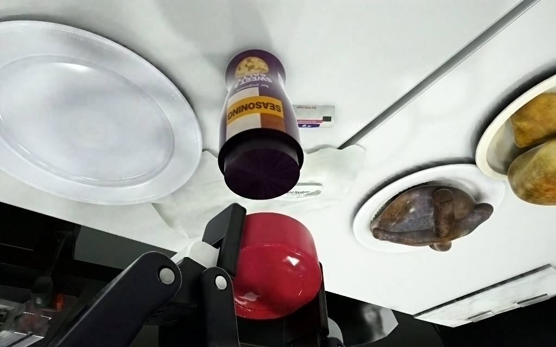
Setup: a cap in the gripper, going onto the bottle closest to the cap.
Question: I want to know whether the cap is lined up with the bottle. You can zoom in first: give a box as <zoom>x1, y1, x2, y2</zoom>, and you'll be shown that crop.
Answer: <zoom>180, 97, 430, 347</zoom>
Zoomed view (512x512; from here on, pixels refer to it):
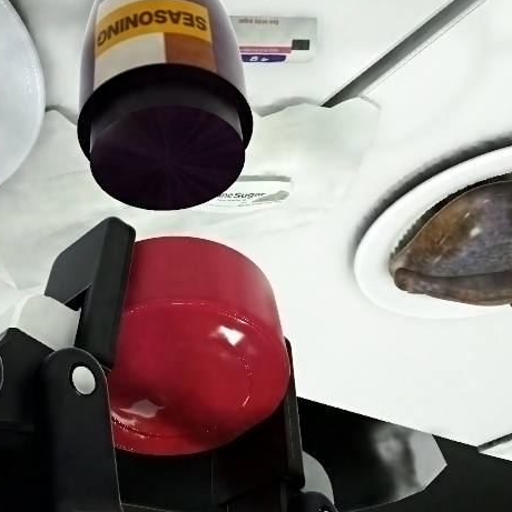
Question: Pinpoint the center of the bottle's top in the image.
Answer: (168, 162)
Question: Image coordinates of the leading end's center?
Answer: (172, 316)
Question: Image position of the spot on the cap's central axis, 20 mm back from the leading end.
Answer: (175, 386)
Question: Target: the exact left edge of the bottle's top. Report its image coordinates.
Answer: (89, 167)
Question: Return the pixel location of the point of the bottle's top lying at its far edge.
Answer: (171, 211)
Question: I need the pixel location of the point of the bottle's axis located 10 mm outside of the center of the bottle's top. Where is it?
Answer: (170, 190)
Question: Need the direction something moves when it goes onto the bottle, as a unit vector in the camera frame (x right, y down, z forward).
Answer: [-0.09, -0.73, 0.68]
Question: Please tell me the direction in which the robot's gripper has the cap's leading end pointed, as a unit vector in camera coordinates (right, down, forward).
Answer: [-0.07, -0.52, 0.85]
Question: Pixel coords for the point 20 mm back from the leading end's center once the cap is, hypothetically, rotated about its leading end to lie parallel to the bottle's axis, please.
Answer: (177, 400)
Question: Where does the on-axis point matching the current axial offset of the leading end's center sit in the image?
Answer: (177, 296)
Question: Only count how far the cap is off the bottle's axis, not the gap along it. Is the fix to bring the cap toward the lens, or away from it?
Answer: Toward the lens, 9 mm.
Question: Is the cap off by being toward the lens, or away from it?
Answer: Away from the lens, 9 mm.
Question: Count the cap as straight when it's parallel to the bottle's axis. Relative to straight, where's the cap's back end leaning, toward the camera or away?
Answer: It's leaning toward the camera.
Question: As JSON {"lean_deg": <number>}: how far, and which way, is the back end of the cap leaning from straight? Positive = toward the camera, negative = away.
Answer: {"lean_deg": 16}
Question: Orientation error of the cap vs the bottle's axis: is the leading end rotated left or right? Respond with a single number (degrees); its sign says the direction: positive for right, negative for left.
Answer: 1
